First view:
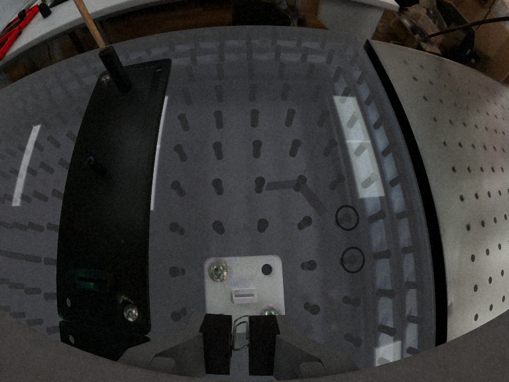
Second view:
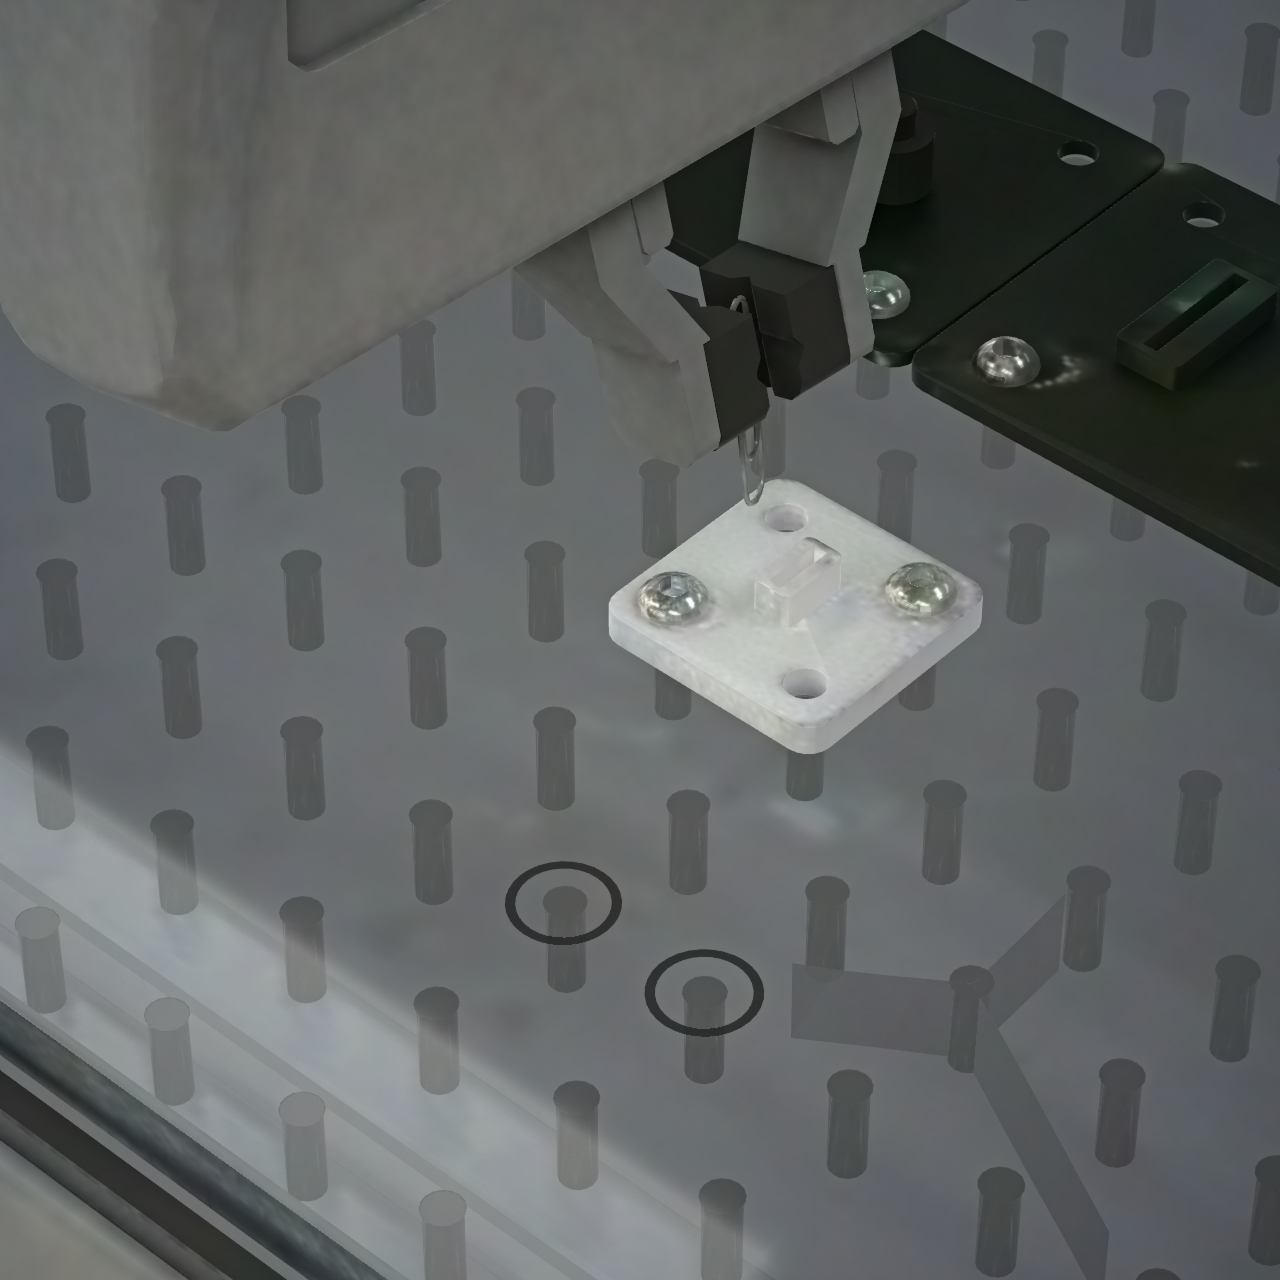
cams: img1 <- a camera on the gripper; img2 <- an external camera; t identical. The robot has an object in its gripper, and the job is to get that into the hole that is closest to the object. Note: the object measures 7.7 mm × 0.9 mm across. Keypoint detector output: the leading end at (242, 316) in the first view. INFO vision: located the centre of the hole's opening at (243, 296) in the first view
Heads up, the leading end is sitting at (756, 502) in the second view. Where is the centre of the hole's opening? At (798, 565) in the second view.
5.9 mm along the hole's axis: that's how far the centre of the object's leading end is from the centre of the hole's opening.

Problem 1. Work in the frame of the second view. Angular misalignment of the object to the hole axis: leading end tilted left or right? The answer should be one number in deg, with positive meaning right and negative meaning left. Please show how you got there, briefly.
Leading end at (756, 502)
30 mm back along its center line: (739, 325)
If it were straight, that would be at (759, 336)
The difference has a component of 20.1 px left
At about 7.28 px/mm, that's 20.1 / 7.28 = 2.8 mm
Its tail end leans asin(2.8 / 30) = 5° that way, so its leading end points right
Answer: 5
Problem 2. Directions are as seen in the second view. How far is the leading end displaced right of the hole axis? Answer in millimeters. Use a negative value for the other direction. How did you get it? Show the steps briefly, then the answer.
Leading end at (756, 502), hole at (798, 565)
Gap along the axis ≈ 5.9 mm
Pushed straight in, it lands at (755, 533)
Its miss has a component of 43.2 px left
Scale that way ≈ 7.06 px/mm
Offset = 43.2 / 7.06 = 6.1 mm
Answer: -6.1
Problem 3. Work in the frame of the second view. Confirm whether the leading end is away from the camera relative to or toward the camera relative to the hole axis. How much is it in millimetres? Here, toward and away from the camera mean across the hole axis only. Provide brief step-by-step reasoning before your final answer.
Leading end at (756, 502), hole at (798, 565)
Gap along the axis ≈ 5.9 mm
Pushed straight in, it lands at (755, 533)
Its miss has a component of 31.4 px away from the camera
Scale that way ≈ 4.66 px/mm
Offset = 31.4 / 4.66 = 6.7 mm
Answer: away, 6.7 mm
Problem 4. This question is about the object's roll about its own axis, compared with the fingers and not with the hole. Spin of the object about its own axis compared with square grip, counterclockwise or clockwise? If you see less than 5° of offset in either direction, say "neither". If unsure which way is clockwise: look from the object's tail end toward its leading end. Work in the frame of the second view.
counterclockwise
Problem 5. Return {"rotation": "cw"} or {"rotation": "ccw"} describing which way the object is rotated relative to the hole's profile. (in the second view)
{"rotation": "ccw"}
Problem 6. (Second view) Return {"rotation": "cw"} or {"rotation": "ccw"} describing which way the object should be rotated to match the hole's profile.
{"rotation": "cw"}
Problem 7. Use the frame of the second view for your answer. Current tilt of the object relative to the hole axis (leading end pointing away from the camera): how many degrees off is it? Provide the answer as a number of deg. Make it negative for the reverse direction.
-5
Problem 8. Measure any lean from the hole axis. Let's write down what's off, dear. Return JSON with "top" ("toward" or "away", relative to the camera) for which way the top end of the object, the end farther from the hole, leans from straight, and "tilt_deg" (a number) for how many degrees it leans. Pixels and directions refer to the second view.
{"top": "away", "tilt_deg": 5}
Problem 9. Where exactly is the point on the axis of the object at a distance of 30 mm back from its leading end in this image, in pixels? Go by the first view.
(240, 344)
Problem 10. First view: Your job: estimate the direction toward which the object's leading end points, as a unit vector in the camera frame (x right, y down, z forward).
[-0.03, 0.20, 0.98]
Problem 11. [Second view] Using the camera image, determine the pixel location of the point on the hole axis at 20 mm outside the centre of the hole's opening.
(801, 457)
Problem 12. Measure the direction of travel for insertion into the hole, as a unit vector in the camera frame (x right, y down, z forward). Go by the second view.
[0.00, 0.74, 0.67]
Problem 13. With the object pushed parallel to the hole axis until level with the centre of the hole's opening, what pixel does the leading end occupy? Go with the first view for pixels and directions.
(242, 314)
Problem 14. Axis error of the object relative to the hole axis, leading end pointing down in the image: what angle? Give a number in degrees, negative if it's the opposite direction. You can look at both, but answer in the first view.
-7
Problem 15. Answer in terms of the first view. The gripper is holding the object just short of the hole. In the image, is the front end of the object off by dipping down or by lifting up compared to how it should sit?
up
